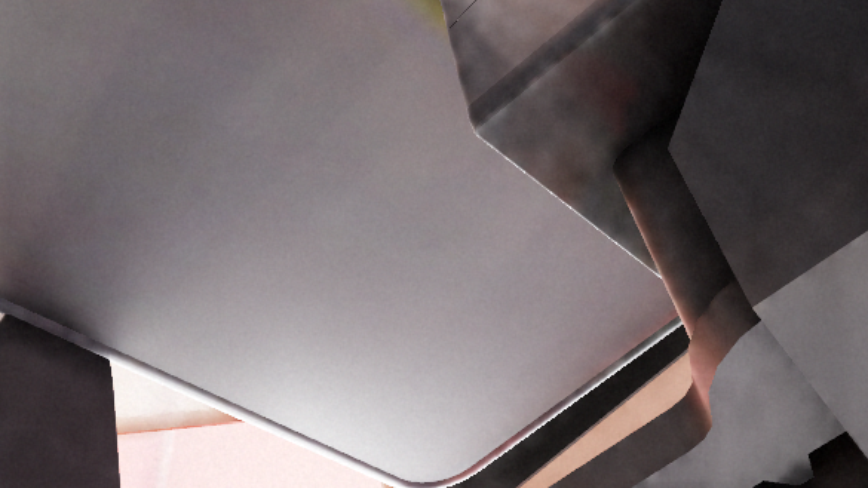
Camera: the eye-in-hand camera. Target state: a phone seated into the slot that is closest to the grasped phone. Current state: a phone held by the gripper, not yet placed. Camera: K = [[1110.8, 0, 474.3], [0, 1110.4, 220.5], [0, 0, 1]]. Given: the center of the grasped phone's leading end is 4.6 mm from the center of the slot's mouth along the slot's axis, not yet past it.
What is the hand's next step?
Tilt the phone's back end 4 deg down in the image and 3 deg toward the camera, pivoting on its leading end. Twist it 3 deg counterclockwise, as seen from its back end. Then guide it straight in.
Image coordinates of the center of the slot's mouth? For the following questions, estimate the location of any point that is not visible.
[608, 373]
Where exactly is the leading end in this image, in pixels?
[593, 365]
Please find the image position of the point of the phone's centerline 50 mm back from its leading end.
[394, 238]
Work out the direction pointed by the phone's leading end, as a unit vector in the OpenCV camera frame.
[0.65, 0.45, 0.61]
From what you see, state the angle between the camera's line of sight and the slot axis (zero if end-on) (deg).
39 deg
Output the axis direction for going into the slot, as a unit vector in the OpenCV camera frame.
[0.65, 0.39, 0.65]
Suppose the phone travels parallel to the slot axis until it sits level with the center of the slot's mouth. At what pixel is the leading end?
[608, 373]
